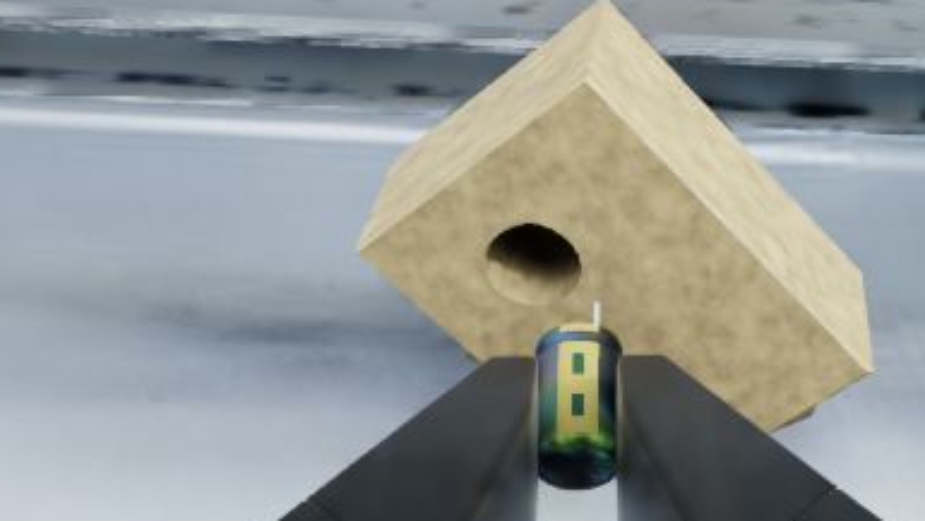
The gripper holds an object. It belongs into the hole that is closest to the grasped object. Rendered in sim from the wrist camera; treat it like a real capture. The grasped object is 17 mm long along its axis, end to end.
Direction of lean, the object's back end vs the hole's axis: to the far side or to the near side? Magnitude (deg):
10 degrees to the far side

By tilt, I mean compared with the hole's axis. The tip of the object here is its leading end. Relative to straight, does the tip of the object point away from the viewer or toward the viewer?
toward

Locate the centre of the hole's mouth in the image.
[532, 265]

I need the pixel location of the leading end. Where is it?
[579, 315]

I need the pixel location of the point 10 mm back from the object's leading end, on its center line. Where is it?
[578, 398]

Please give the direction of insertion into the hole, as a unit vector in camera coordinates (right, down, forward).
[0.02, -0.50, 0.87]

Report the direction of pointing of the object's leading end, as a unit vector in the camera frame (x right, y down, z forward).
[-0.06, -0.66, 0.75]

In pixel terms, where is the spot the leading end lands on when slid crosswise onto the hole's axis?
[521, 312]

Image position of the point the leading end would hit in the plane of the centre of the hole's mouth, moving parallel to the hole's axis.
[587, 268]

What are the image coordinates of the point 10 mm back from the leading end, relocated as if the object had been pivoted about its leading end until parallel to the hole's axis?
[568, 382]
